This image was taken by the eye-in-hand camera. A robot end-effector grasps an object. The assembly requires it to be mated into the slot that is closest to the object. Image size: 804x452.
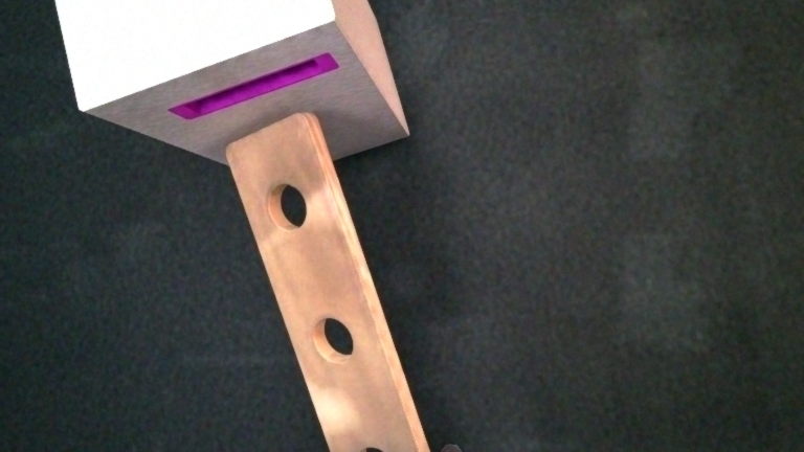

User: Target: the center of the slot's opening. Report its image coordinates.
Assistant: (254, 88)

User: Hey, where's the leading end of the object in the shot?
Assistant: (266, 128)

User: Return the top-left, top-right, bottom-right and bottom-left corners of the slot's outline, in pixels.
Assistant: (183, 105), (314, 59), (324, 71), (200, 114)

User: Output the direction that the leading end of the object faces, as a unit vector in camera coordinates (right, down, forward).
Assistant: [-0.32, -0.95, -0.06]

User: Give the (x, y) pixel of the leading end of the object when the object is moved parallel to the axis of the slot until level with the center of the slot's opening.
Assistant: (264, 120)

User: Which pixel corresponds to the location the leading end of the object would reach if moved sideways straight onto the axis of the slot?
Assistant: (257, 98)

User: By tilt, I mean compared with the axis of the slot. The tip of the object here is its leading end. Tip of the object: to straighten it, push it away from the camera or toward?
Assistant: Away

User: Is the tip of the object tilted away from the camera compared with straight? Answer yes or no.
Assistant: no

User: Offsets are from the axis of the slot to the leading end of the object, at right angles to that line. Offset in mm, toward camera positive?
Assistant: -20 mm

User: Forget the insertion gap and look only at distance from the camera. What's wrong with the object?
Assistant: Too far from the camera.

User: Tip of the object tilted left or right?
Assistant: Left

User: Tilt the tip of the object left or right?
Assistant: Right

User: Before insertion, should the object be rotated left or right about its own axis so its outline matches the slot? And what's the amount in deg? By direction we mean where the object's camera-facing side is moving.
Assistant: 21° right
